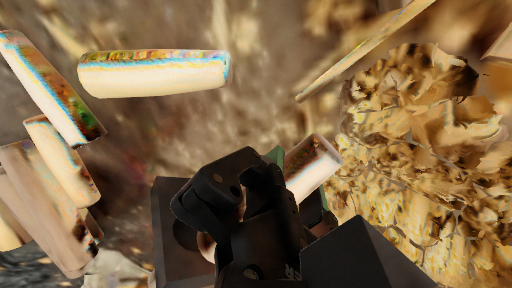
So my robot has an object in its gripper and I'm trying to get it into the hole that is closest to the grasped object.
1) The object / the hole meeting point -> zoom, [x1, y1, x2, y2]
[130, 48, 370, 288]
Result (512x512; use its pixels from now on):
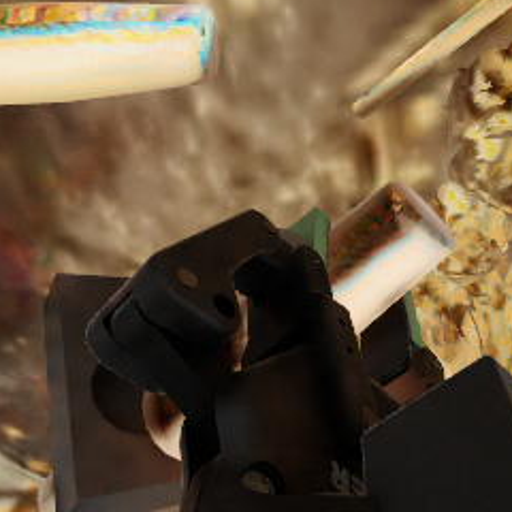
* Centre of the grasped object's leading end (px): (179, 416)
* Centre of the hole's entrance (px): (140, 387)
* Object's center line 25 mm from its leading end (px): (212, 388)
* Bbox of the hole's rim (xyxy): [91, 346, 186, 435]
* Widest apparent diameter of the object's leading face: 94 px
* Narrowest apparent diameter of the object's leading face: 67 px
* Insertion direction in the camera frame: [-0.48, 0.75, 0.47]
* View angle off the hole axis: 37.5°
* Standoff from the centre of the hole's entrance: 7.0 mm
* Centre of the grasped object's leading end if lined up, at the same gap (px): (145, 379)
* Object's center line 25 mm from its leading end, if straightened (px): (201, 386)
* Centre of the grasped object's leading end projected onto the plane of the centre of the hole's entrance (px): (174, 424)
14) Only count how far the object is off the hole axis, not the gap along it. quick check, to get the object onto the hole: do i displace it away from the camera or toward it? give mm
away from the camera, 6.1 mm
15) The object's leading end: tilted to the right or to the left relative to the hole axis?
Left
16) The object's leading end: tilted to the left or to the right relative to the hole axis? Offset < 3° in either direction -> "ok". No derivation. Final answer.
Left
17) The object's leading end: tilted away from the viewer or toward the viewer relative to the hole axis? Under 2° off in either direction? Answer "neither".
Toward
